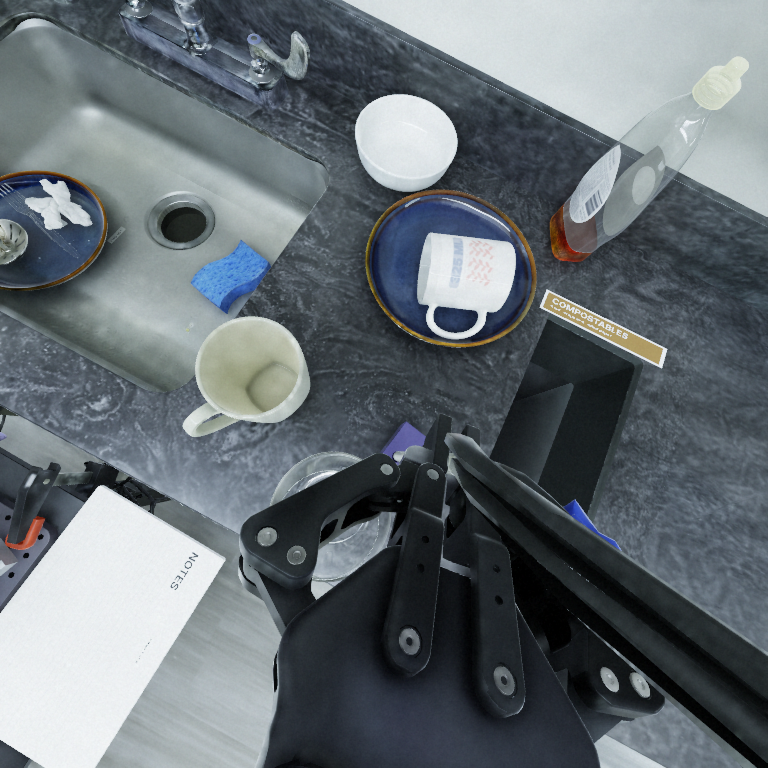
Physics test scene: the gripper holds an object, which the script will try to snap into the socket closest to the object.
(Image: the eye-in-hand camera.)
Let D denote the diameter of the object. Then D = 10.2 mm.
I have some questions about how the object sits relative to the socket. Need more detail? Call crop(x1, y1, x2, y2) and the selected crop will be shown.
crop(320, 410, 420, 510)
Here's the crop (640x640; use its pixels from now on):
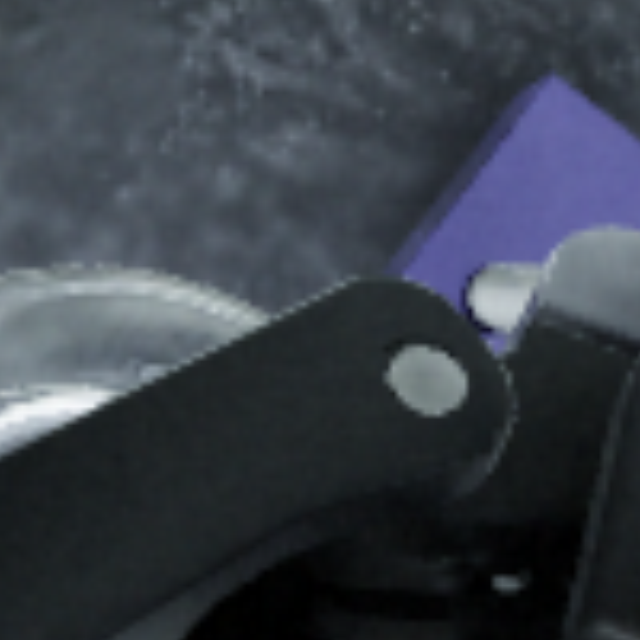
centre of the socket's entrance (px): [498, 300]
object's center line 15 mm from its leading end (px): [512, 298]
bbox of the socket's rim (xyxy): [462, 263, 533, 337]
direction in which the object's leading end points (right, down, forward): [-0.08, 0.20, 0.98]
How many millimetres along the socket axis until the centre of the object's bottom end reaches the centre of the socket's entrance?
Hard to tell when looking along the axis: probably 0 to 37 mm. A side view would help.
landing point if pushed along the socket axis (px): [495, 296]
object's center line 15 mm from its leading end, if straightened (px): [514, 296]
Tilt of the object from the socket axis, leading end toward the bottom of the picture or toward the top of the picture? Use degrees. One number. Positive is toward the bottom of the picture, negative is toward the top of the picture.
-1
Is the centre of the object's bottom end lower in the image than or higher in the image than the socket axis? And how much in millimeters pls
higher, 0.7 mm
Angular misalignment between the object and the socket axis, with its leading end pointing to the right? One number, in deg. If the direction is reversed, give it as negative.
1
